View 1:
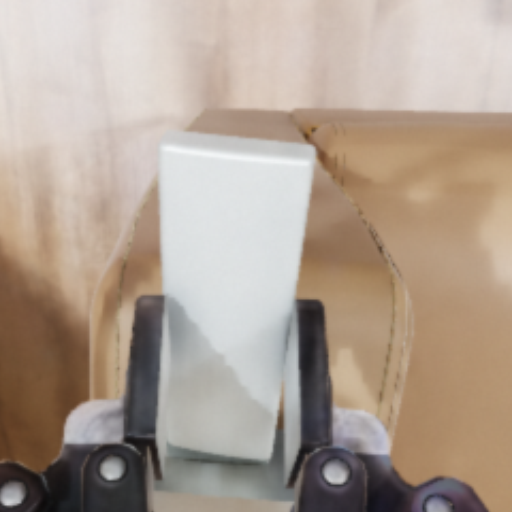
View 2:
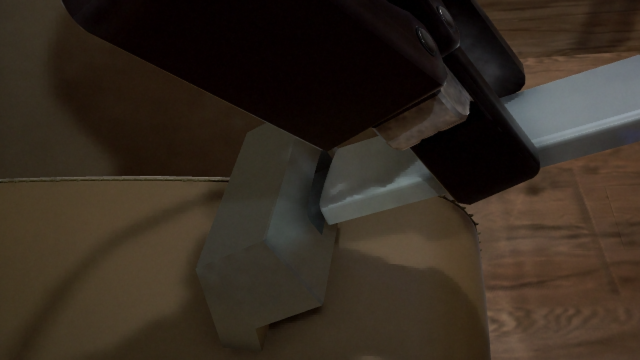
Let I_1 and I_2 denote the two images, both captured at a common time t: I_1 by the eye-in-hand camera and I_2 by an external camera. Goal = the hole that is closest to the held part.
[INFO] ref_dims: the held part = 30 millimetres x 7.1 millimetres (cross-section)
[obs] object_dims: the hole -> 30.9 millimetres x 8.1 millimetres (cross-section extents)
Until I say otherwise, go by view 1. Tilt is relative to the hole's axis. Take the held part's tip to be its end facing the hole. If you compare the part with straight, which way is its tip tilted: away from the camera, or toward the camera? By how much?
Toward the camera, 8.0 degrees

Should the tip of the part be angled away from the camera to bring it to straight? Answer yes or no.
yes

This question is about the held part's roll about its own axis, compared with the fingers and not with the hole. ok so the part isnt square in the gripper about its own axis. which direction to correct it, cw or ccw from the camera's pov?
ccw

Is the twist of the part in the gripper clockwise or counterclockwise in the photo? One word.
clockwise

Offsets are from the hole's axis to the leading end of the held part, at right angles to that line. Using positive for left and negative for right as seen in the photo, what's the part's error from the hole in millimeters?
-0.7 mm

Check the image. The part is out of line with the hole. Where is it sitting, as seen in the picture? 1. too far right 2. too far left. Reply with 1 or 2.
1

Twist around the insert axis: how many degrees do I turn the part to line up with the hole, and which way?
6.3°, counterclockwise
